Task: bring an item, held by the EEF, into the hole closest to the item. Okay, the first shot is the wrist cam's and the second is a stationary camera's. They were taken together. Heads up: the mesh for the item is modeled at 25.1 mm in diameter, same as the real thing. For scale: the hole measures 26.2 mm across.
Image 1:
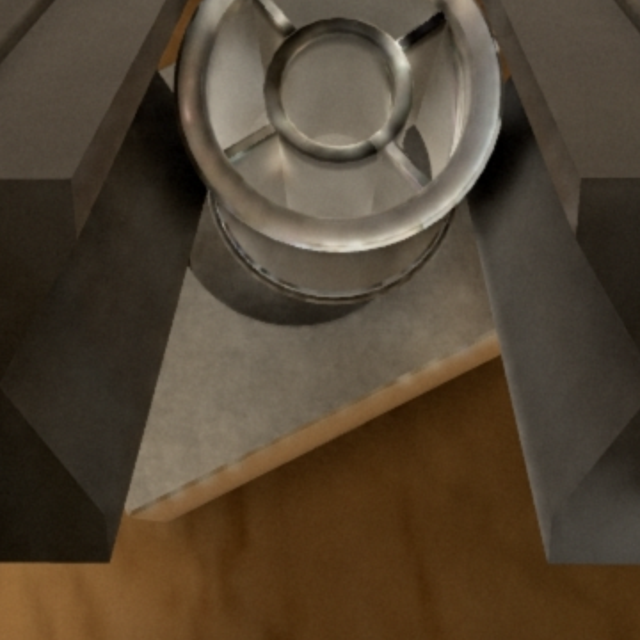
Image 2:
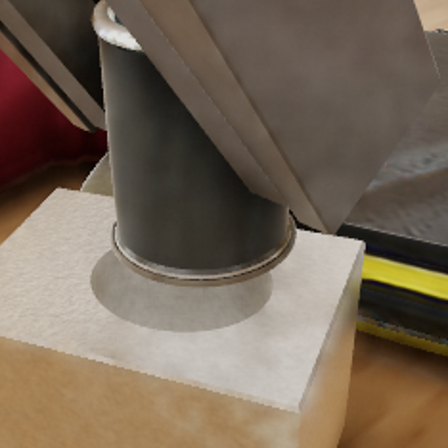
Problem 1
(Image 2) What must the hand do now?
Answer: Swing the item's top 3° right and 3° away from the camera, pivoting on its lower end. Move the item 2.9 mm left and 2.6 mm away from the camera. Then guide it straight in.
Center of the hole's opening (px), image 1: (295, 204)
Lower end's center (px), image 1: (333, 178)
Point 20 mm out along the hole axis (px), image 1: (293, 147)
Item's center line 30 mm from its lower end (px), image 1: (338, 98)
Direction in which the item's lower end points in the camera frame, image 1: [0.00, 0.11, 0.99]
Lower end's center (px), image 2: (201, 233)
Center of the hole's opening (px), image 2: (180, 278)
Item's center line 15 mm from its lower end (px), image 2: (197, 137)
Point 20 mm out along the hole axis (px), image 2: (181, 154)
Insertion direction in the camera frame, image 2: [0.08, 0.88, 0.47]
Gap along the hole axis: 9.2 mm
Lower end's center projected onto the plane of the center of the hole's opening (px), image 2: (200, 289)
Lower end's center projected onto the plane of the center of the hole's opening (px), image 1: (332, 202)
